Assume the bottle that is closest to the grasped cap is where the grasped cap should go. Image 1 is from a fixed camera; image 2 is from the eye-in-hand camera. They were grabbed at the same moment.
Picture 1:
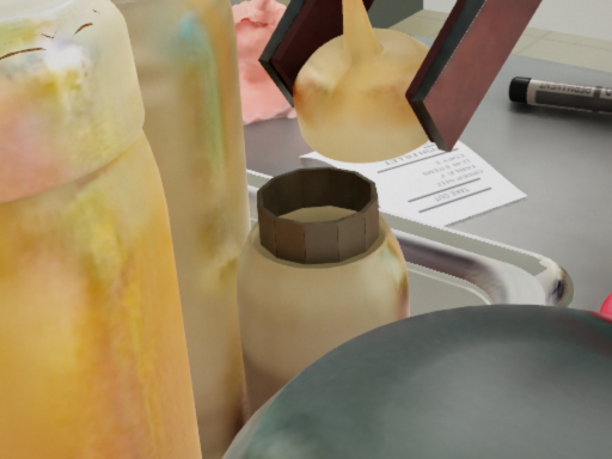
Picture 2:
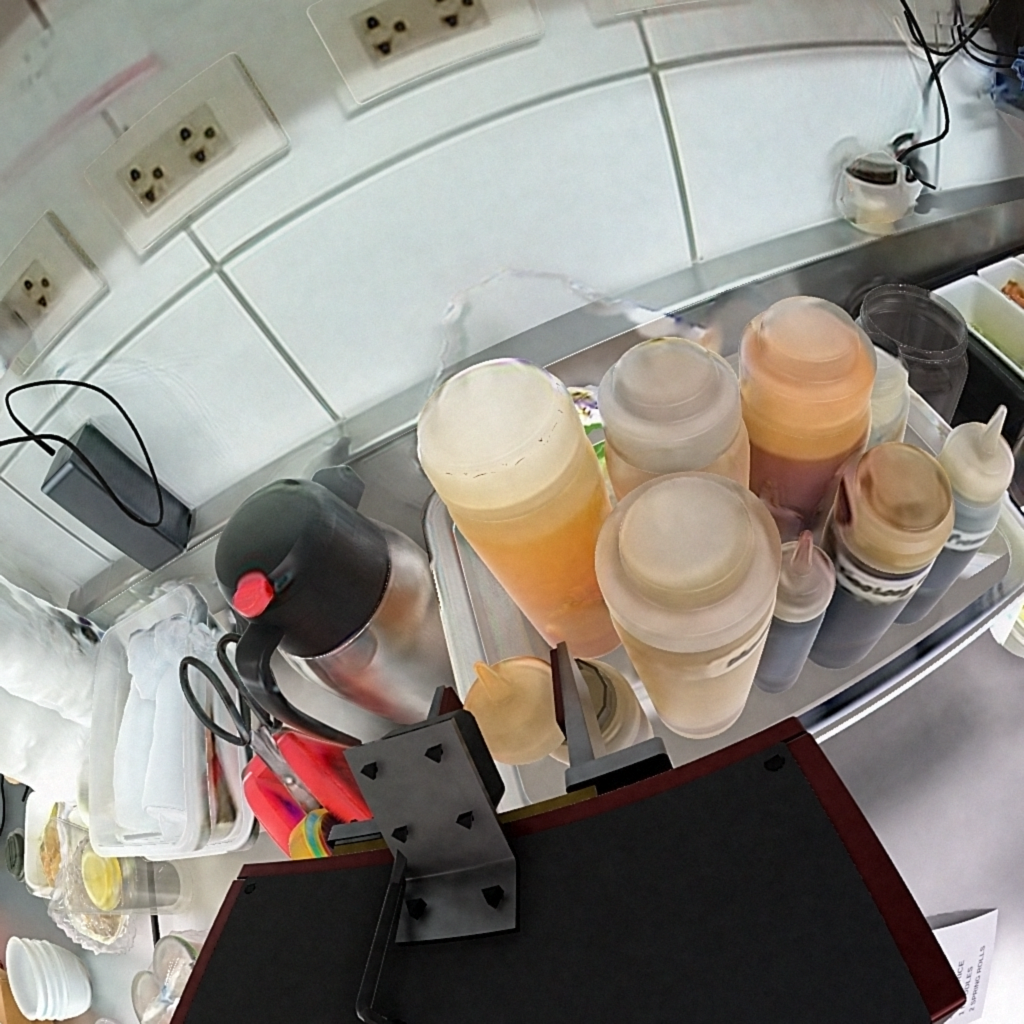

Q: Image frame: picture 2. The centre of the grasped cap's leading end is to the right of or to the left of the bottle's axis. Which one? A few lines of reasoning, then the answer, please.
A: Leading end at (525, 717), bottle at (566, 696)
Gap along the axis ≈ 24.1 mm
Pushed straight on, it lands at (543, 728)
Its miss has a component of 24.5 px left
Scale that way ≈ 2.22 px/mm
Offset = 24.5 / 2.22 = 11.0 mm
Final answer: Left

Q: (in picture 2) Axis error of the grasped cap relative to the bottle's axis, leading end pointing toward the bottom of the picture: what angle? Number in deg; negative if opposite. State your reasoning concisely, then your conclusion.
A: Leading end at (525, 717)
30 mm back along its center line: (491, 680)
If it were straight, that would be at (497, 699)
The difference has a component of 20.1 px toward the top of the picture
At about 2.72 px/mm, that's 20.1 / 2.72 = 7.4 mm
Its tail end leans asin(7.4 / 30) = 14° that way, so its leading end points toward the bottom of the picture
Final answer: 14

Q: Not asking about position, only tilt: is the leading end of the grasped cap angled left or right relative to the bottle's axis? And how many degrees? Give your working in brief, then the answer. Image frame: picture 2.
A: Leading end at (525, 717)
30 mm back along its center line: (491, 680)
If it were straight, that would be at (497, 699)
The difference has a component of 7.2 px left
At about 2.69 px/mm, that's 7.2 / 2.69 = 2.7 mm
Its tail end leans asin(2.7 / 30) = 5° that way, so its leading end points right
Final answer: Right, 5°

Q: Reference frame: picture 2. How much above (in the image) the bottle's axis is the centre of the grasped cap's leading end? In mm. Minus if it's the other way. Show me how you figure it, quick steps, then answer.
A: Leading end at (525, 717), bottle at (566, 696)
Gap along the axis ≈ 24.1 mm
Pushed straight on, it lands at (543, 728)
Its miss has a component of 29.2 px toward the bottom of the picture
Scale that way ≈ 2.18 px/mm
Offset = 29.2 / 2.18 = 13.4 mm
Final answer: -13.4
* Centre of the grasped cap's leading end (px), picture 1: (373, 116)
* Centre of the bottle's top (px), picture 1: (316, 194)
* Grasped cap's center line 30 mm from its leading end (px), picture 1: (357, 27)
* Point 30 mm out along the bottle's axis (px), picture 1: (311, 100)
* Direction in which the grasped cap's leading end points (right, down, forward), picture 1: [0.19, 0.72, 0.67]
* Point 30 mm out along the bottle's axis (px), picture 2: (547, 678)
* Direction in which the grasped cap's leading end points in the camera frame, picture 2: [0.41, 0.71, 0.57]
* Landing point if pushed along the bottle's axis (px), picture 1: (375, 192)

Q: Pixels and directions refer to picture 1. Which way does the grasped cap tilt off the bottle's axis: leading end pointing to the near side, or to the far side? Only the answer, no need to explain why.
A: Far side

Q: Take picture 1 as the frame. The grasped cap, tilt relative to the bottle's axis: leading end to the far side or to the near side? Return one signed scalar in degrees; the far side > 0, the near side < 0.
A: 13
